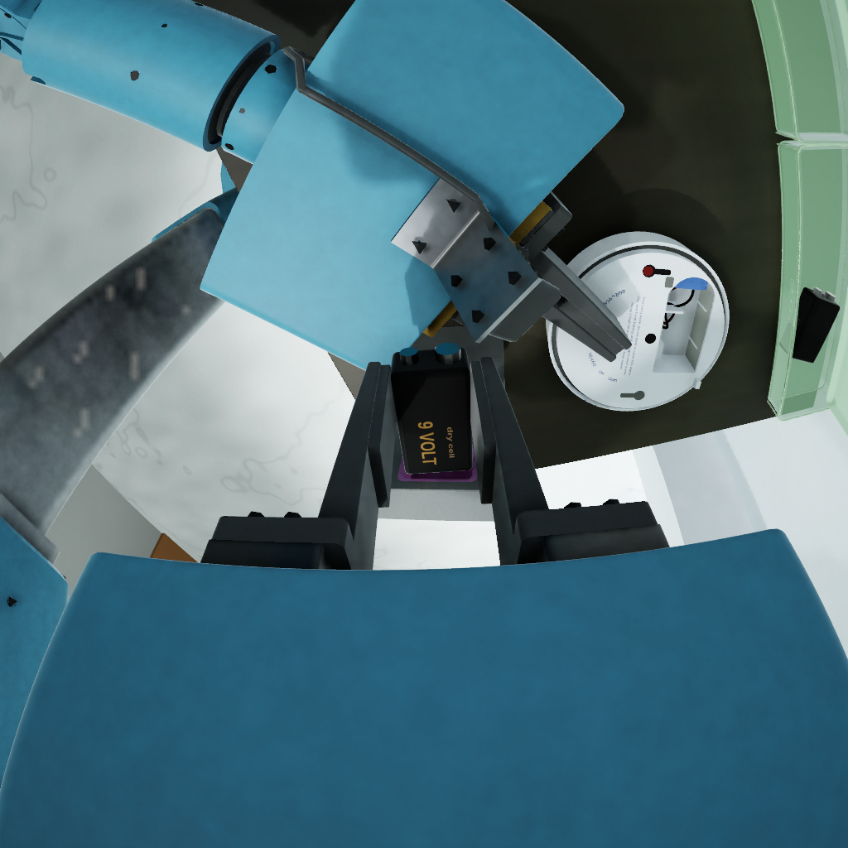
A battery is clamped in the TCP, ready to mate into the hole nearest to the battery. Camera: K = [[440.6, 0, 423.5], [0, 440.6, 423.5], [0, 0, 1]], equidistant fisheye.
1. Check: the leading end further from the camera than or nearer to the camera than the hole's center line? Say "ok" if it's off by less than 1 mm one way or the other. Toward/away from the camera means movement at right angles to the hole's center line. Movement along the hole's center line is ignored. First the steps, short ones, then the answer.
Leading end at [438, 459], hole at [438, 461]
Gap along the axis ≈ 1.5 mm
Pushed straight in, it lands at [439, 461]
Its miss has a component of 0.1 px nearer to the camera
Scale that way ≈ 1.85 px/mm
Offset = 0.1 / 1.85 = 0.1 mm
Final answer: ok

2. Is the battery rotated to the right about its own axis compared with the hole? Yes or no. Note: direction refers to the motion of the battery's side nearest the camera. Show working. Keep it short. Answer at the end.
Across its leading end, its midline runs from [406, 461] to [471, 457]
Matched to the hole, that would run from [406, 458] to [471, 459]
So it's rolled about 7° to the right
Final answer: Yes

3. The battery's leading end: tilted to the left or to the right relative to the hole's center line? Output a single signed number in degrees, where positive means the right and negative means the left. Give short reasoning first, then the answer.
Leading end at [438, 459]
30 mm back along its center line: [432, 395]
If it were straight, that would be at [429, 398]
The difference has a component of 3.0 px to the right
At about 2.92 px/mm, that's 3.0 / 2.92 = 1.0 mm
Its rear end leans asin(1.0 / 30) = 2° that way, so its leading end points to the left
Final answer: -2

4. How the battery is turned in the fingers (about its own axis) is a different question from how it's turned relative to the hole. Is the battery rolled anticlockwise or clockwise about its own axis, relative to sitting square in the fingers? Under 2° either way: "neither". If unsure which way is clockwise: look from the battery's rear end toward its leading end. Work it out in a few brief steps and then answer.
Across its leading end, its midline runs from [406, 461] to [471, 457]
Square in the fingers, that would run from [406, 461] to [471, 457]
So it's rolled about 0°
Final answer: neither

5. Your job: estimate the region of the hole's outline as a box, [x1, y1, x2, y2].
[402, 445, 473, 479]

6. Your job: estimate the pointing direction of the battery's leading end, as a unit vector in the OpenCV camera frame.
[0.09, 0.78, 0.62]

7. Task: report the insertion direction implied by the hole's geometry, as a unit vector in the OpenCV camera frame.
[0.12, 0.74, 0.66]
